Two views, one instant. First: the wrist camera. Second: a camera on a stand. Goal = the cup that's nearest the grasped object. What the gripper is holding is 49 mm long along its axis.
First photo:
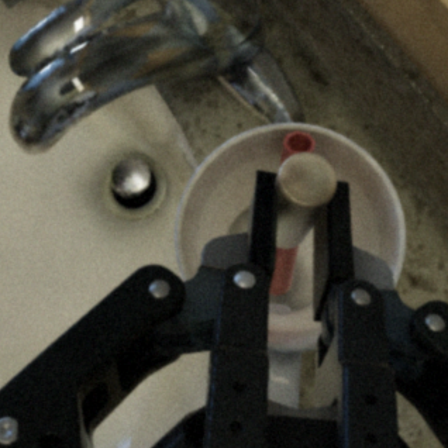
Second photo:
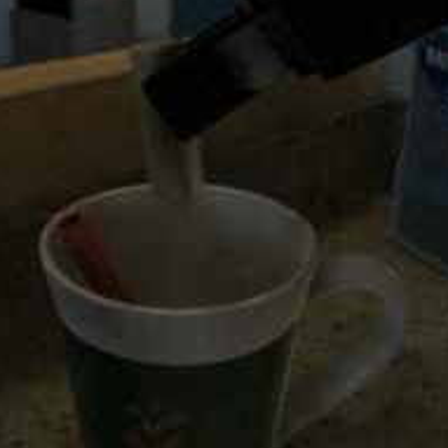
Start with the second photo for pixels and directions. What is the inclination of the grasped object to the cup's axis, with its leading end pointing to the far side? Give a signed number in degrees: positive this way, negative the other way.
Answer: -4
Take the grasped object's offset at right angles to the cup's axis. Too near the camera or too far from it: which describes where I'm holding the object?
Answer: Too near the camera.
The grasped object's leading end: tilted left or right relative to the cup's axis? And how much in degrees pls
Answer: Right, 9°
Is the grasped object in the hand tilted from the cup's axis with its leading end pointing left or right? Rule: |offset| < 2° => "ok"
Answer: Right
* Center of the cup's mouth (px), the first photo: [292, 234]
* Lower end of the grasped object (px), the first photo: [284, 227]
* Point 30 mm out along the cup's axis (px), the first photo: [297, 223]
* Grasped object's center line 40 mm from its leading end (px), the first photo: [302, 188]
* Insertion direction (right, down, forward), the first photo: [-0.07, 0.19, 0.98]
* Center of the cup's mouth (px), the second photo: [179, 236]
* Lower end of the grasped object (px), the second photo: [178, 194]
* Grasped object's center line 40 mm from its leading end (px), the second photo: [159, 70]
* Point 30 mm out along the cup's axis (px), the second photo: [179, 152]
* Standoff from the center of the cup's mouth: 17 mm
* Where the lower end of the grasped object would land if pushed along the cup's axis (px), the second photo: [178, 242]
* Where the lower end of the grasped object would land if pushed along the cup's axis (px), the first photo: [282, 233]
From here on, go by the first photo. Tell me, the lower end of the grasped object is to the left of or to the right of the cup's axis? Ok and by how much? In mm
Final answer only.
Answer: Left, 4 mm
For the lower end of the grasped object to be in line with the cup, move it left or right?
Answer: Right
